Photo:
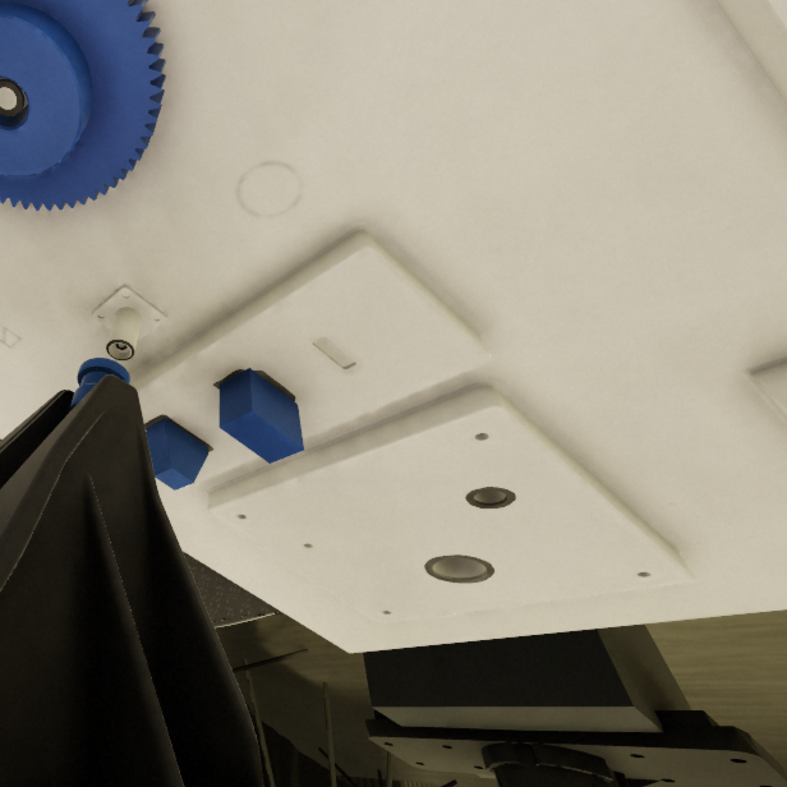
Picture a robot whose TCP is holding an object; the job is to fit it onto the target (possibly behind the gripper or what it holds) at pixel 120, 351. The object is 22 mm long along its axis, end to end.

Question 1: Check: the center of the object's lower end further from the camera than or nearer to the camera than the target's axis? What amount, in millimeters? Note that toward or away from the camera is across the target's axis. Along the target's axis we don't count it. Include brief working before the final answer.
Leading end at [104, 374], target at [120, 351]
Gap along the axis ≈ 8.6 mm
Pushed straight on, it lands at [110, 352]
Its miss has a component of 3.9 px further from the camera
Scale that way ≈ 2.34 px/mm
Offset = 3.9 / 2.34 = 1.7 mm
=> 1.7 mm further
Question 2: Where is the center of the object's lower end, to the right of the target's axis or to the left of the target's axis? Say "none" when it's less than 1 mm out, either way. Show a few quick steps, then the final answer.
Leading end at [104, 374], target at [120, 351]
Gap along the axis ≈ 8.6 mm
Pushed straight on, it lands at [110, 352]
Its miss has a component of 8.8 px to the left
Scale that way ≈ 3.43 px/mm
Offset = 8.8 / 3.43 = 2.6 mm
=> left
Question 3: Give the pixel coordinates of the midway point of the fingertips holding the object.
[95, 389]
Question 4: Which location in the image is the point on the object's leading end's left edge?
[79, 368]
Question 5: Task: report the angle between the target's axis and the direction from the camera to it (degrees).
47
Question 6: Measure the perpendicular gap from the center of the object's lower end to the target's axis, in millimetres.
3.1
